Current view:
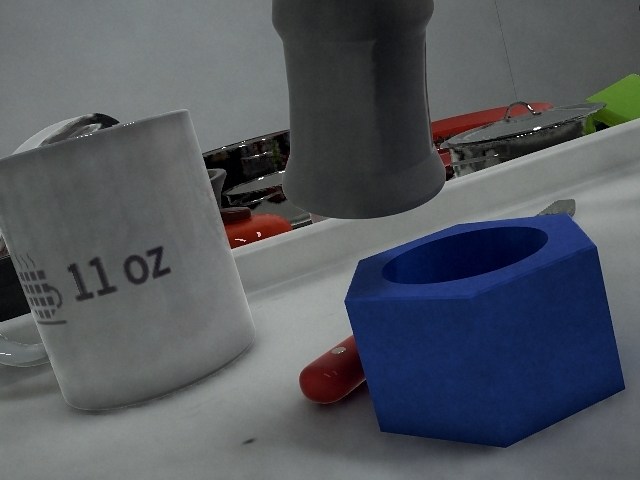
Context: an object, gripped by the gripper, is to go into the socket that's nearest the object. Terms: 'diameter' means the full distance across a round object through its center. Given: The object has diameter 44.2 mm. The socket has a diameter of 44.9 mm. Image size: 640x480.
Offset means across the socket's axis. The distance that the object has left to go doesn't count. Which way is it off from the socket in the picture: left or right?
Left

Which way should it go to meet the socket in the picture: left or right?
Right

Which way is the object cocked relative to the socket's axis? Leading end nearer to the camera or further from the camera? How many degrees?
Further, 17.3°

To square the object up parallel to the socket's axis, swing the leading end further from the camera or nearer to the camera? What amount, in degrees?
Nearer, 17.3°

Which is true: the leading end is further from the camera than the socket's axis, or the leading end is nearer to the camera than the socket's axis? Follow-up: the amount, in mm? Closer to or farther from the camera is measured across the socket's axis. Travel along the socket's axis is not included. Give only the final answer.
Further, 4 mm

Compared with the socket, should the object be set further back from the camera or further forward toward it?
Further forward

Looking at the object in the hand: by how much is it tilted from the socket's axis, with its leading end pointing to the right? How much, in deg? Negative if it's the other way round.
-10.9

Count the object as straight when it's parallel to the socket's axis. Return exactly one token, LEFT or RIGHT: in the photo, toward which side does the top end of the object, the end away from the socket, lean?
RIGHT
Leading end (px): (363, 182)
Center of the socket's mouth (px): (462, 253)
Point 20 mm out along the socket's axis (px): (445, 182)
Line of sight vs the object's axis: 64.7°
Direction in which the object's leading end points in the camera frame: [0.09, 0.86, 0.49]
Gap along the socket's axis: 25 mm
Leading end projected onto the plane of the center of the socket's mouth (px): (386, 267)
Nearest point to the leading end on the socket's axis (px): (440, 164)
